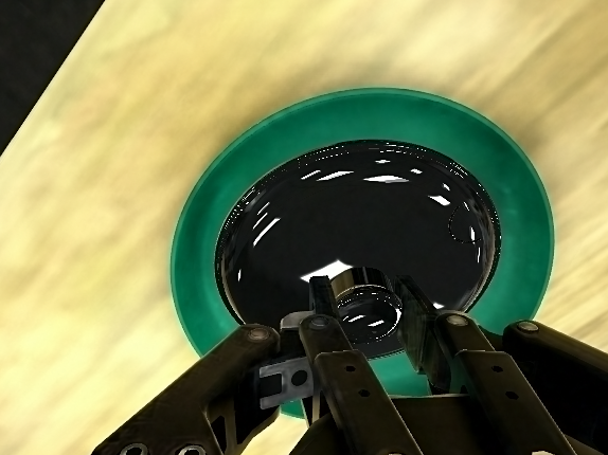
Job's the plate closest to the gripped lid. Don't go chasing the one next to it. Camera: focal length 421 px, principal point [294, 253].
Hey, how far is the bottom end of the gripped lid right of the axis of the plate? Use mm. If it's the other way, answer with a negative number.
0
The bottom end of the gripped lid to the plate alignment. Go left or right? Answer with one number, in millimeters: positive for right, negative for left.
0
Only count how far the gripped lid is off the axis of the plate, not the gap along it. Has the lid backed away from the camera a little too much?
No
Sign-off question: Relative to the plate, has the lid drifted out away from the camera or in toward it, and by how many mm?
In toward the camera, 21 mm
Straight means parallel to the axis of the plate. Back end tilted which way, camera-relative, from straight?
Away from the camera.
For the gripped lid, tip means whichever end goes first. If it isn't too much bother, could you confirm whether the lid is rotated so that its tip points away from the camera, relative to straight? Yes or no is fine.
No
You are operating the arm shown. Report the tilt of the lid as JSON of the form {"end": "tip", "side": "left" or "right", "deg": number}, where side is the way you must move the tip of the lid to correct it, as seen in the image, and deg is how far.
{"end": "tip", "side": "left", "deg": 4}
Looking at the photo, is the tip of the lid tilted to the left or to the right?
To the right.
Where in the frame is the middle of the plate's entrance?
[362, 290]
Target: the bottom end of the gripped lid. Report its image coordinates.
[355, 272]
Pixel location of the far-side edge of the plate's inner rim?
[403, 413]
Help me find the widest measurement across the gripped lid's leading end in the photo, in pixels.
288 px
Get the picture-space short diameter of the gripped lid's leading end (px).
216 px
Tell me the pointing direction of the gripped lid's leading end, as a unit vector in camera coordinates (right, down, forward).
[-0.03, -0.62, 0.78]
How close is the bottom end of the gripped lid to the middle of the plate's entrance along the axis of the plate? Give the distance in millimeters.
16 mm
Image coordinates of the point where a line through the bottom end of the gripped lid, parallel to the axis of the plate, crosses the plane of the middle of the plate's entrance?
[350, 255]
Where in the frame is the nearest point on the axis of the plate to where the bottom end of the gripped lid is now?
[368, 308]
